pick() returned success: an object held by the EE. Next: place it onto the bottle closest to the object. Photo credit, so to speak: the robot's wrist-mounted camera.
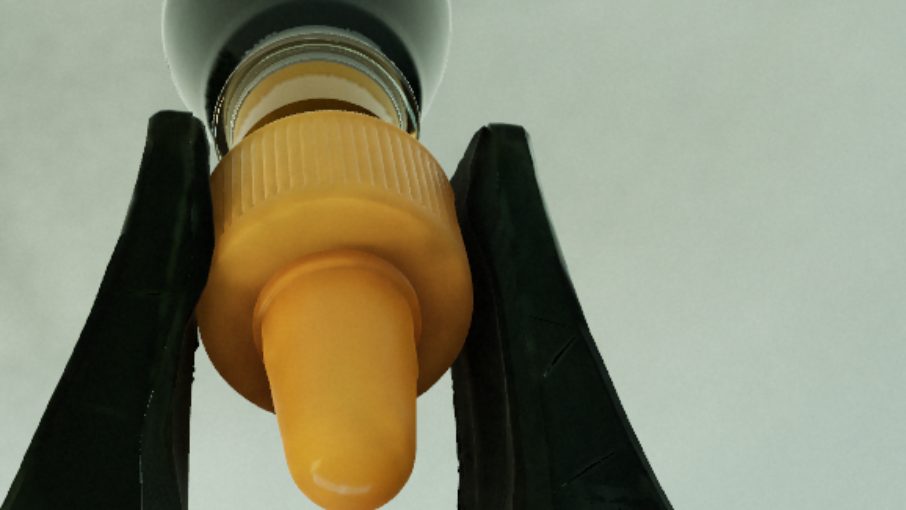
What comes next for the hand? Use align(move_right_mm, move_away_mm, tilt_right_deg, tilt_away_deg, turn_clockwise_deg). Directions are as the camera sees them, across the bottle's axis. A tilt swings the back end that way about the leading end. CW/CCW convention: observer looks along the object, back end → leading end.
align(-0.4, 4.1, -1, -2, 0)
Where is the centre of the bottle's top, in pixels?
x=319, y=183
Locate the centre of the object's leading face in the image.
x=326, y=228
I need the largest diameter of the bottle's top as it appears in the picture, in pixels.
182
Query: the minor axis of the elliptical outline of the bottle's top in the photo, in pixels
165
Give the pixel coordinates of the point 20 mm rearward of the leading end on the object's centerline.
x=338, y=320
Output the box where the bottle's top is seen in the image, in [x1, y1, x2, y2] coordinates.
[228, 97, 411, 263]
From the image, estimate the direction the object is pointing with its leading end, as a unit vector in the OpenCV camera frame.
[-0.07, -0.46, 0.88]
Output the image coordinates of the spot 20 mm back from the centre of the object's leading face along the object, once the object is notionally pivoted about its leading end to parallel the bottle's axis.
x=334, y=315
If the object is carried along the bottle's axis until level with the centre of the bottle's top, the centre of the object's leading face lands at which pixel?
x=320, y=156
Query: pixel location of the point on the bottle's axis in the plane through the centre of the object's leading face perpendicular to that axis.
x=326, y=257
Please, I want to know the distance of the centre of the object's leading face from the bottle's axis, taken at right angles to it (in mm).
4.1
